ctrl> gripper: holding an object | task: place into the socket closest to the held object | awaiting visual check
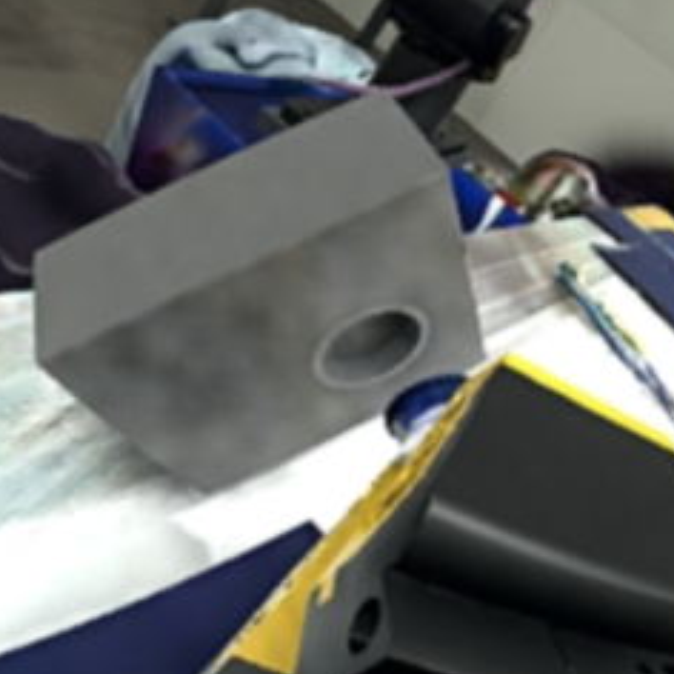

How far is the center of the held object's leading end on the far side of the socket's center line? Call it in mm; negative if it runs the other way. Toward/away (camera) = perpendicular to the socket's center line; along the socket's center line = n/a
1.4

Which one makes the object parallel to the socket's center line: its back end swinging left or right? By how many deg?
right, 7 deg

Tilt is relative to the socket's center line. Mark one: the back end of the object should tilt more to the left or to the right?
right

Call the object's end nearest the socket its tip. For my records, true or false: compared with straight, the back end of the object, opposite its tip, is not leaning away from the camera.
True

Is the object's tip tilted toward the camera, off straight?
No.
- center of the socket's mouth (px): (372, 349)
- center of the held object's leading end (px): (435, 408)
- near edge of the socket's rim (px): (356, 321)
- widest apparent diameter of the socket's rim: 107 px
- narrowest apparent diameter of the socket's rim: 59 px
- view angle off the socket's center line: 57 deg
